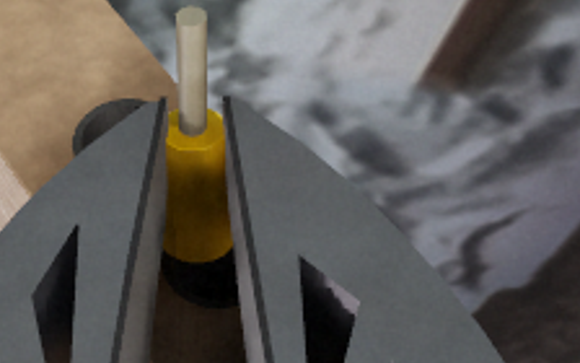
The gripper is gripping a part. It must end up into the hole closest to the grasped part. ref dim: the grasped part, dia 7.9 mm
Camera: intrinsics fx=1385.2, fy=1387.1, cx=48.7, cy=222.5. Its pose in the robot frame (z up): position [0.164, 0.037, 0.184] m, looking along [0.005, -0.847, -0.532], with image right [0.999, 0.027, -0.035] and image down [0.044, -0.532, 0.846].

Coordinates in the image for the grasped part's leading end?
x=197, y=233
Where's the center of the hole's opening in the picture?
x=218, y=258
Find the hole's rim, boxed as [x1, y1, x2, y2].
[170, 218, 266, 299]
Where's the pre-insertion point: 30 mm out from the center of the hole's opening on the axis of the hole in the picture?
x=210, y=67
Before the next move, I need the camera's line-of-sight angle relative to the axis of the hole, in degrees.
30.7°
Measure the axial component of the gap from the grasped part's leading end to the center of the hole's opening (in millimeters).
2.3 mm
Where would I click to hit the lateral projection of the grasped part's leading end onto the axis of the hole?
x=217, y=246
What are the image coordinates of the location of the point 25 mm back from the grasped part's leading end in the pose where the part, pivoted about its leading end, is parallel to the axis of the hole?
x=187, y=73
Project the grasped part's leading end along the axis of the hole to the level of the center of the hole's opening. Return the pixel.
x=198, y=245
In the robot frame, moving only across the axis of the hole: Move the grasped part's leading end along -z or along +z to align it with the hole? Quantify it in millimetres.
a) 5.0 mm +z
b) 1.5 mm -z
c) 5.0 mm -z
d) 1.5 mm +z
d
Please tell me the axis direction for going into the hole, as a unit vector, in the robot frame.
[0.15, -0.99, 0.00]
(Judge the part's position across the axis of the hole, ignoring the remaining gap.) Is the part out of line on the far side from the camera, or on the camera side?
On the far side from the camera, 1.6 mm.
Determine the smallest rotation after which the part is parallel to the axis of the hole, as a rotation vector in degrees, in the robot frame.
[9, 1, 0]
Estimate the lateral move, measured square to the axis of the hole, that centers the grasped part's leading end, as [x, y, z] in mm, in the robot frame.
[1.9, 0.3, 1.5]
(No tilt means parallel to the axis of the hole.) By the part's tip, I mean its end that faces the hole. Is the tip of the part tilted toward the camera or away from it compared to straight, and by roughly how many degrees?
Toward the camera, 9.5°
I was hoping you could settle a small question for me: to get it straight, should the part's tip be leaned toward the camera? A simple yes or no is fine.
No
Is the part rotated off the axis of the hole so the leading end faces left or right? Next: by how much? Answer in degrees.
Left, 0.5°
